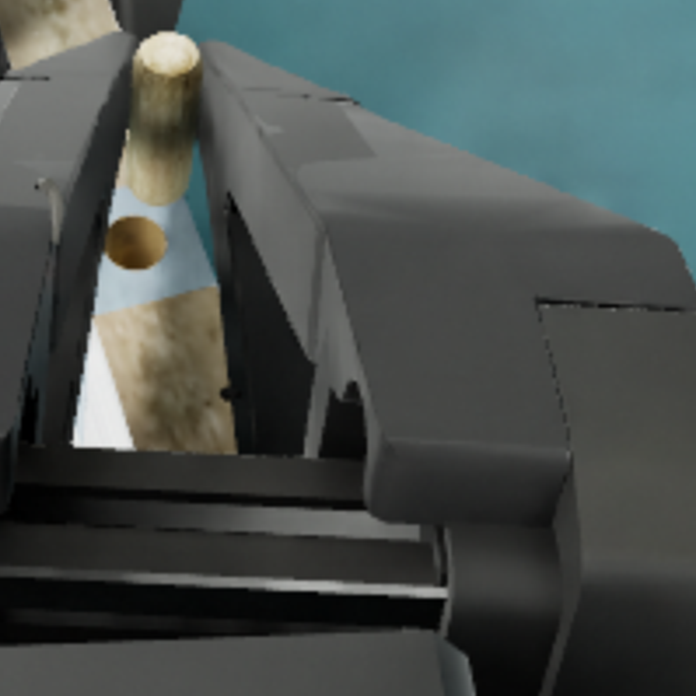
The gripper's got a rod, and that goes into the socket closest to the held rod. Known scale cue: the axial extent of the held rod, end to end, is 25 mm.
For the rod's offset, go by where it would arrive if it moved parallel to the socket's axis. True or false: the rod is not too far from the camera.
False

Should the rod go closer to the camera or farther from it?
Closer

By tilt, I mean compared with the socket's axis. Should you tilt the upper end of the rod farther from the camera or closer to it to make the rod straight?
closer

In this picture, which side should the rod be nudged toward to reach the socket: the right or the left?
It should be nudged toward the left.

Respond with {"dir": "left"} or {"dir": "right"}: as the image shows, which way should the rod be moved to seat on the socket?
{"dir": "left"}

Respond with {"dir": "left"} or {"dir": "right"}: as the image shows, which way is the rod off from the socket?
{"dir": "right"}
